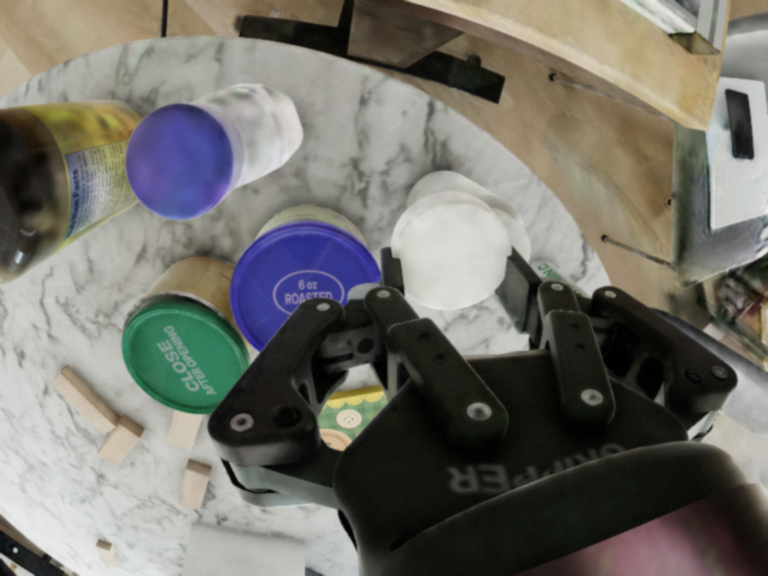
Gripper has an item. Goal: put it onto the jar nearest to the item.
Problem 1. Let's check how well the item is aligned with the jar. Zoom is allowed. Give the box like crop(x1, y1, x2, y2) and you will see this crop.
crop(260, 60, 600, 400)
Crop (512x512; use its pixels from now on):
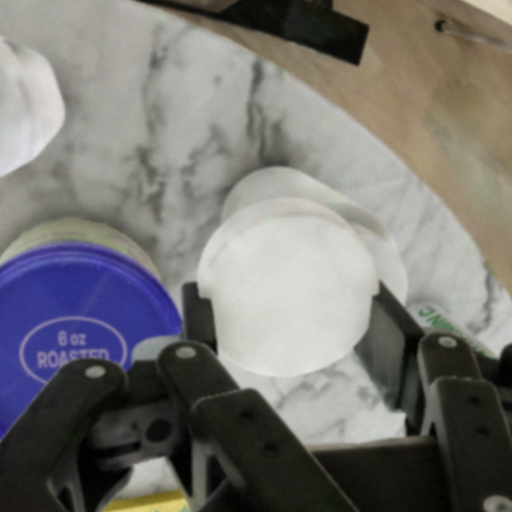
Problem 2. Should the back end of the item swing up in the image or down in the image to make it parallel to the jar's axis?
Up
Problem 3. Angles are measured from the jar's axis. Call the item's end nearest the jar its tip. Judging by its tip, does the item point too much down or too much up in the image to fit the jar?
up
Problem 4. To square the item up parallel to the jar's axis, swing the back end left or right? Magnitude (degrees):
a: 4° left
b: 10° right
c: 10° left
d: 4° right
d
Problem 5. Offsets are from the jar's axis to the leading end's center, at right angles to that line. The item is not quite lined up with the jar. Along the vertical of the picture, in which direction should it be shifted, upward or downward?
Downward
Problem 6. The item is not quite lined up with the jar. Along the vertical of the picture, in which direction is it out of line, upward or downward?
Upward
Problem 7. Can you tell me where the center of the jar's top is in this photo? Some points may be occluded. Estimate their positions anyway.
[349, 295]
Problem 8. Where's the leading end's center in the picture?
[282, 279]
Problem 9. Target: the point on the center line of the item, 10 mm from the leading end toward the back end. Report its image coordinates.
[289, 294]
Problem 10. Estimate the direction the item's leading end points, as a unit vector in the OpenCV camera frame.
[-0.04, -0.48, 0.87]
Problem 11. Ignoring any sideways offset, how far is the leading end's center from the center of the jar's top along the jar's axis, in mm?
12.8 mm
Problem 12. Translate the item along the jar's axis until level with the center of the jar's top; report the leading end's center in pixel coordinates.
[271, 265]
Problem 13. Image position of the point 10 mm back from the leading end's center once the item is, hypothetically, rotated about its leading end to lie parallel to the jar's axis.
[292, 291]
